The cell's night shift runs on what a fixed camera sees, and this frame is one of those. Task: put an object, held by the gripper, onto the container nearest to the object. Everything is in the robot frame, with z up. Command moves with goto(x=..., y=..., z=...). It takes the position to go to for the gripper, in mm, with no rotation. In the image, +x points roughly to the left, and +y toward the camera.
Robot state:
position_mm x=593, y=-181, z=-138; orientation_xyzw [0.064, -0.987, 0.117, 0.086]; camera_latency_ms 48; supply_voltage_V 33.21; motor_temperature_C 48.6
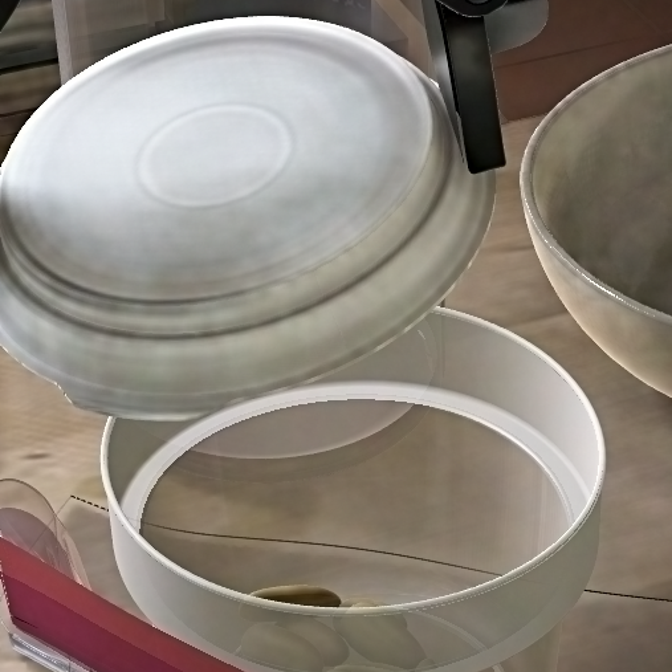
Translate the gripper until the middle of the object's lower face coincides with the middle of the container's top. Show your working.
Now at x=593, y=-181, z=-138
Move by x=-21, y=19, z=-36
x: 593 - 21 = 572
y: -181 + 19 = -162
z: -138 - 36 = -174
So: goto(x=572, y=-162, z=-174)
